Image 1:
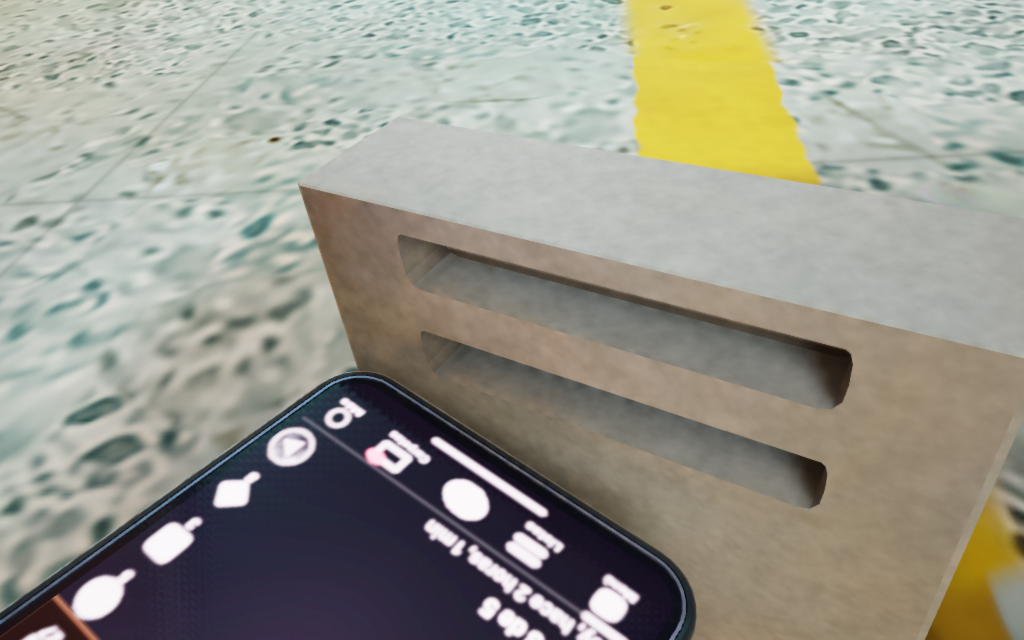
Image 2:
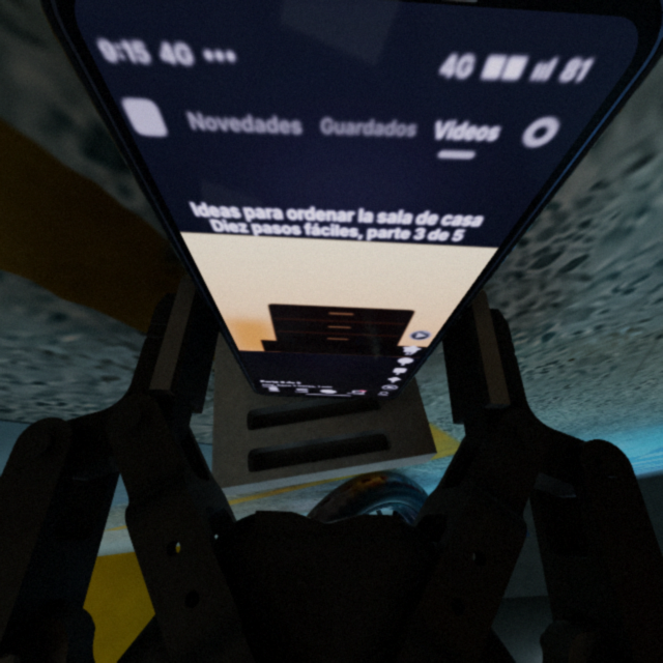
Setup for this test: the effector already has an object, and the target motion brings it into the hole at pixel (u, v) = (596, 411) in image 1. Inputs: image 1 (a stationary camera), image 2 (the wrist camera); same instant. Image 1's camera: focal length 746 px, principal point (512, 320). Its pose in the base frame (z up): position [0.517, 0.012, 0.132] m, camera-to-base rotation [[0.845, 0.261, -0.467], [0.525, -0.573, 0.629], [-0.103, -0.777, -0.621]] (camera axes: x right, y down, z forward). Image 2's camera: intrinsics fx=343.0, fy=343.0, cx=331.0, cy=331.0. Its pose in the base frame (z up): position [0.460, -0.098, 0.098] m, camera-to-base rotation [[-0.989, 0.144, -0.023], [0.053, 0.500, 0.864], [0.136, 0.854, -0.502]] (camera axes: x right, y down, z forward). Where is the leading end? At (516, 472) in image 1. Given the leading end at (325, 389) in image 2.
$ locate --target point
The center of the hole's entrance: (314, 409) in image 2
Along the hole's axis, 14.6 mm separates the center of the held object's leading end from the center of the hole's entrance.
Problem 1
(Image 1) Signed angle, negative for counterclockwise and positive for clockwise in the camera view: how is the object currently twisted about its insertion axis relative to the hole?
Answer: 10°
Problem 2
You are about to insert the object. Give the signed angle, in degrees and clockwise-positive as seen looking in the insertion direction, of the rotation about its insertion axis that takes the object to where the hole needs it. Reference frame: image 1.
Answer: -10°
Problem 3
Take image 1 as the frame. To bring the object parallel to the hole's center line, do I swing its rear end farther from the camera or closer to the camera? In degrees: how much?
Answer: farther, 1°
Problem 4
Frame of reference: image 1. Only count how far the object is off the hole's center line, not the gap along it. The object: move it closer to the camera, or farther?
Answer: Closer
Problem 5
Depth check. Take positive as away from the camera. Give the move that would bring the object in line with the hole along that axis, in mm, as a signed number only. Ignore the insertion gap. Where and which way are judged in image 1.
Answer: -8.5
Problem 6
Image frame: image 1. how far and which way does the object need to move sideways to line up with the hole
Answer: 5.0 mm right
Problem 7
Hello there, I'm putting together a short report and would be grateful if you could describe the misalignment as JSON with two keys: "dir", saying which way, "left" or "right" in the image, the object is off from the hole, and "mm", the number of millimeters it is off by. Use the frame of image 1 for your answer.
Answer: {"dir": "left", "mm": 5.0}
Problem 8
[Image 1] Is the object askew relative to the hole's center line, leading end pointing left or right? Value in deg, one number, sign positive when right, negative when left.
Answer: 6
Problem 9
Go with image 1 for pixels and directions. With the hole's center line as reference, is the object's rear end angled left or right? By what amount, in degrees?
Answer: left, 6°
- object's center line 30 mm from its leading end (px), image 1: (396, 597)
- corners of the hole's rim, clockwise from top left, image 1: (418, 329), (830, 465), (818, 514), (428, 372)
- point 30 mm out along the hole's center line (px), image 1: (506, 539)
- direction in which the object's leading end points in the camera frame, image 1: [0.60, -0.49, 0.63]
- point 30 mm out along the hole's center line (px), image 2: (308, 391)
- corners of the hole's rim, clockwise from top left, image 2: (246, 410), (378, 389), (383, 408), (247, 430)
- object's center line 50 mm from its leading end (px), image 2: (329, 353)
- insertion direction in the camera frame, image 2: [0.05, 0.50, 0.86]
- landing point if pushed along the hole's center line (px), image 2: (327, 398)
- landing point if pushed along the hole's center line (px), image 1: (557, 417)
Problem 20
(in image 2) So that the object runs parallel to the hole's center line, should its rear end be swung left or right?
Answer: left
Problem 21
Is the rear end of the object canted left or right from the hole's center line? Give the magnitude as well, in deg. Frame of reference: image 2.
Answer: right, 5°
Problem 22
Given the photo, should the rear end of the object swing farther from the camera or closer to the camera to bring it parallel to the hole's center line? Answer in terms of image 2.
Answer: farther
